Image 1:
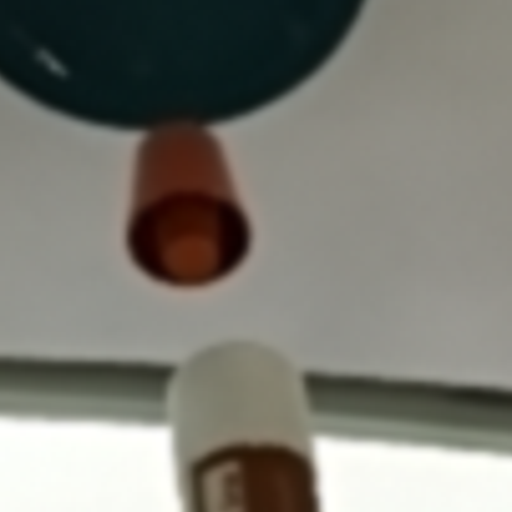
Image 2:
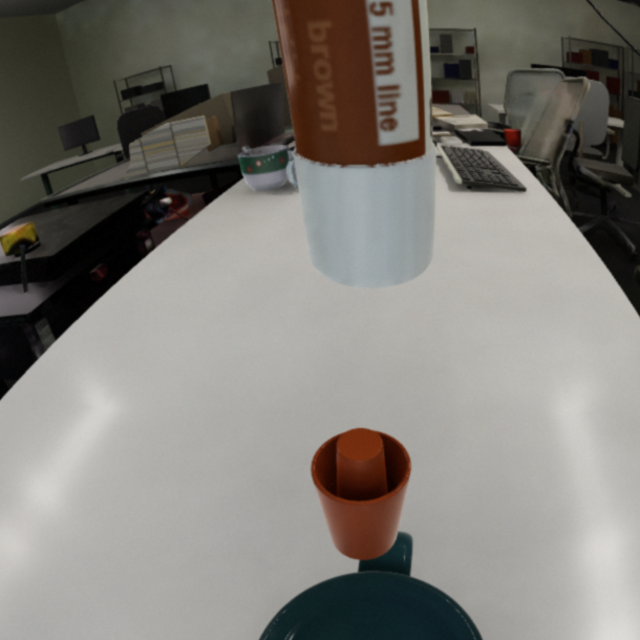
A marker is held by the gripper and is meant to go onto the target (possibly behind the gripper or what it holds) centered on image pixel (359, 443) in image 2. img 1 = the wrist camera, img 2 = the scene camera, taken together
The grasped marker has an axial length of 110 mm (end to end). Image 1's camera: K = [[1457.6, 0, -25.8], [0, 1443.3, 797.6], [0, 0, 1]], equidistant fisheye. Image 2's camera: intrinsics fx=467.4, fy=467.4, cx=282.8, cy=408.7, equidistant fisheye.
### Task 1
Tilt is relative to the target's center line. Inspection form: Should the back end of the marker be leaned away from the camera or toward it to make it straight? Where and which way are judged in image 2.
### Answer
The back end should be leaned 8° away from the camera.
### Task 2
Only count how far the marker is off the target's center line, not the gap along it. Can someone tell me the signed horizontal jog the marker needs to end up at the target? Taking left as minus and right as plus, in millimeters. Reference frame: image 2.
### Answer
-3.5 mm
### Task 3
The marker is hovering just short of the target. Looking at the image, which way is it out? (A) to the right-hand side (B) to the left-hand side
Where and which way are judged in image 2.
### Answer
A
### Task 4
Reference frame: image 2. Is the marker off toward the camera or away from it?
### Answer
away
